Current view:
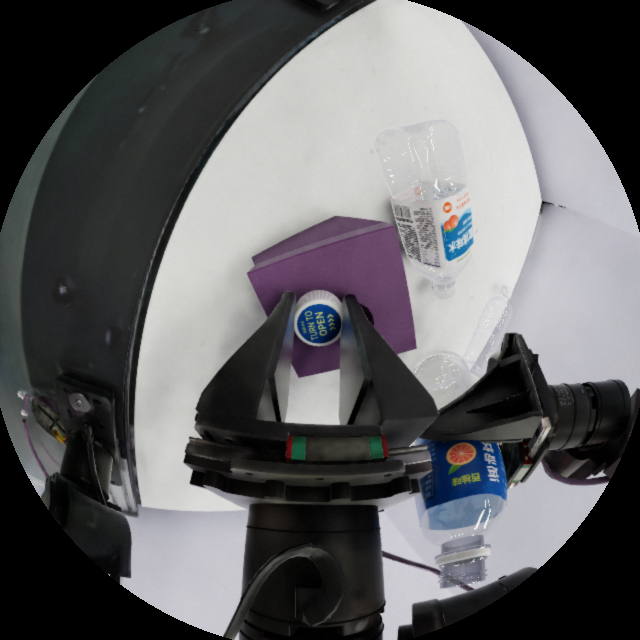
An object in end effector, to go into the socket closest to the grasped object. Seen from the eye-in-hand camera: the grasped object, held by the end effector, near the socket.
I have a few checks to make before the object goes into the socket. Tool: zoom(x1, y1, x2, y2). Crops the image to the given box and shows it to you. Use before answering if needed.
zoom(230, 250, 440, 460)
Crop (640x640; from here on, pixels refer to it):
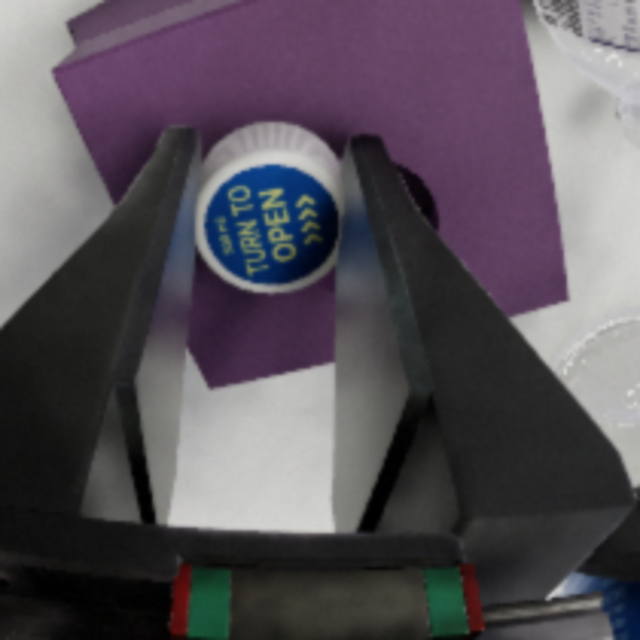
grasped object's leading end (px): [271, 192]
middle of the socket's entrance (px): [359, 229]
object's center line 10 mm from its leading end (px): [271, 213]
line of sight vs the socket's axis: 30°
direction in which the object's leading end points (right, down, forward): [-0.02, -0.43, 0.90]
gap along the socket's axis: 3 mm
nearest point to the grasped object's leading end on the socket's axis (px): [360, 235]
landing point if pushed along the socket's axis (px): [271, 186]

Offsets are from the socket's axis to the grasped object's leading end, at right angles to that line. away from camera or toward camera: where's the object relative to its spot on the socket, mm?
toward camera, 11 mm

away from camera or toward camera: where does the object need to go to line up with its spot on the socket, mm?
away from camera, 11 mm

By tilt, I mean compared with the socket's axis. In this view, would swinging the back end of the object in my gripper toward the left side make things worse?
No

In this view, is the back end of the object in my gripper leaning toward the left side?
No

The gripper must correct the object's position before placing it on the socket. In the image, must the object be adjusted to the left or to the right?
To the right

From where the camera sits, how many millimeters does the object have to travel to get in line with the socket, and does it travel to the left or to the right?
18 mm, to the right
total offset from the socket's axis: 21 mm
